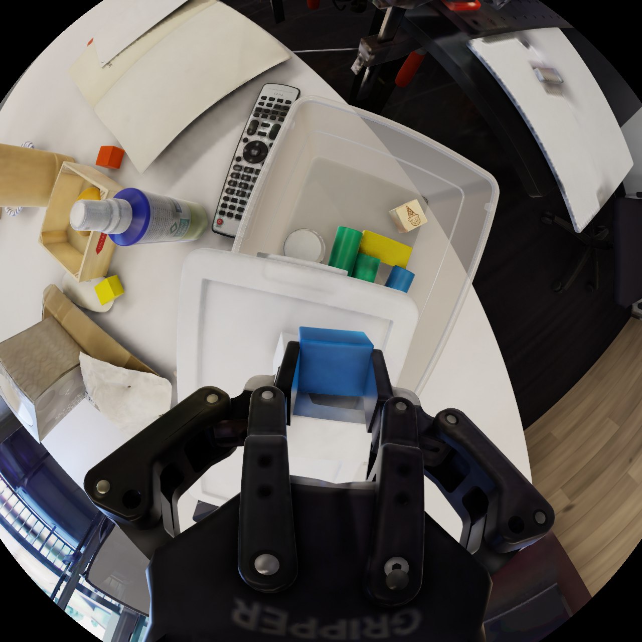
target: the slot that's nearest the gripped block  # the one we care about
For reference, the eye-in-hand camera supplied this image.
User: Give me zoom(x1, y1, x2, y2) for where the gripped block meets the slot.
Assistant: zoom(230, 280, 410, 460)
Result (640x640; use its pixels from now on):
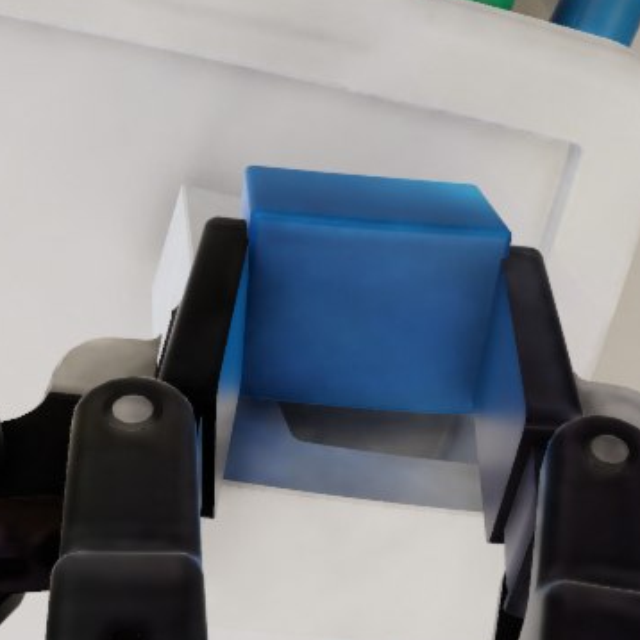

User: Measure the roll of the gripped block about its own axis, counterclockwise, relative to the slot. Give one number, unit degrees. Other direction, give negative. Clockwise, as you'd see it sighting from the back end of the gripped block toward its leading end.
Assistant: -10

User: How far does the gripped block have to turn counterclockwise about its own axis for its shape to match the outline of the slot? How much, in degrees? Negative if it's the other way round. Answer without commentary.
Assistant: 10

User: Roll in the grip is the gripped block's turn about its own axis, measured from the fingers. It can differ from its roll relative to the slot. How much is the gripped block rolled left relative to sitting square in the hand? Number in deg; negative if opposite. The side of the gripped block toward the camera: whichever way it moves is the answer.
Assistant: -2

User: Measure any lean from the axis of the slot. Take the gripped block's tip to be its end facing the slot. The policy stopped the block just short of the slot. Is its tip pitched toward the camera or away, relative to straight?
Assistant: Its tip is pitched away from the camera.

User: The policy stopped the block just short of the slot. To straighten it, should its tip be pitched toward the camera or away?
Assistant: Its tip should be pitched toward the camera.

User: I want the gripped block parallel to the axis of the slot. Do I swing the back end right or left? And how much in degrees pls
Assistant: 11 deg right

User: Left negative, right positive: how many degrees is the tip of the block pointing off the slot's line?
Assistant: 11°

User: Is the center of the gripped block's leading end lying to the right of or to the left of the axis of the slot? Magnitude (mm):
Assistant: 8.0 mm left

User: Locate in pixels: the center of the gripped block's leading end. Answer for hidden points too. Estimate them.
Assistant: [348, 378]

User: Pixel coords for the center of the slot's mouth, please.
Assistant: [388, 420]

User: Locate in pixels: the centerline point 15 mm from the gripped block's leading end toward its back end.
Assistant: [360, 290]

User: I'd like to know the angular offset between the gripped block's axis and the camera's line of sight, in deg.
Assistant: 57

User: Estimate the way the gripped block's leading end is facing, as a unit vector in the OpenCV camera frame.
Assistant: [-0.10, 0.94, 0.34]

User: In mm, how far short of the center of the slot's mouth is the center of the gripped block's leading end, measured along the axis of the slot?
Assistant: 4.9 mm

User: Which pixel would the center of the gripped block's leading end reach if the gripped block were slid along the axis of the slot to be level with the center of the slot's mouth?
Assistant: [337, 404]
